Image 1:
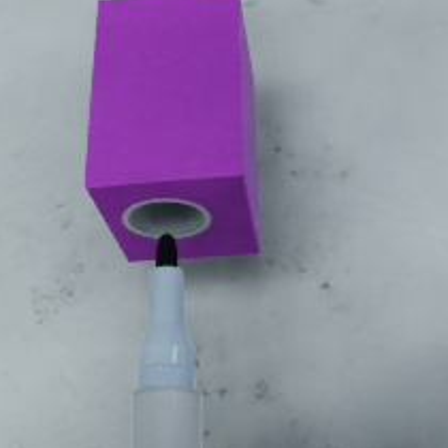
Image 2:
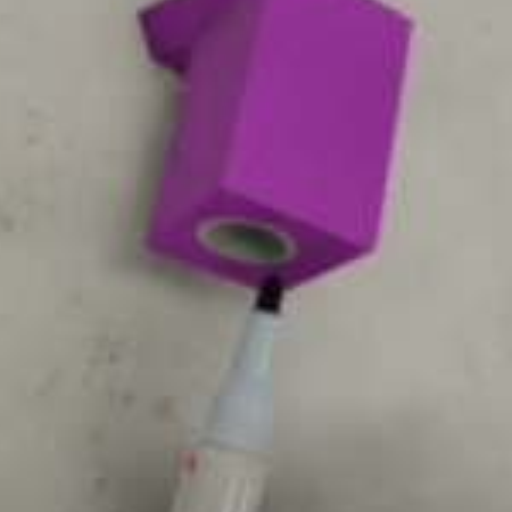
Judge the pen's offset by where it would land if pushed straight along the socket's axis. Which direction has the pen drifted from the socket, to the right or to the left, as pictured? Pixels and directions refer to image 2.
It has drifted to the right.
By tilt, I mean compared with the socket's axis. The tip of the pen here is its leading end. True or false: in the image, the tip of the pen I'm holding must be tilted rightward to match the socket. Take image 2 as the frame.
False
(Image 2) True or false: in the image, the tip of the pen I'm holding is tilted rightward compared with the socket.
True
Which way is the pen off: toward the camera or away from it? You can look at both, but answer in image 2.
Toward the camera, 8.7 mm.
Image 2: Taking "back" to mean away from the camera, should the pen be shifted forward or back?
back
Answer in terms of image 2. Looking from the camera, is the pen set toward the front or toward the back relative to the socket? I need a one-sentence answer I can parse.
It is set toward the front.
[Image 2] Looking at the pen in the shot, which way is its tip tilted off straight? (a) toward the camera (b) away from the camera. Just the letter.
a
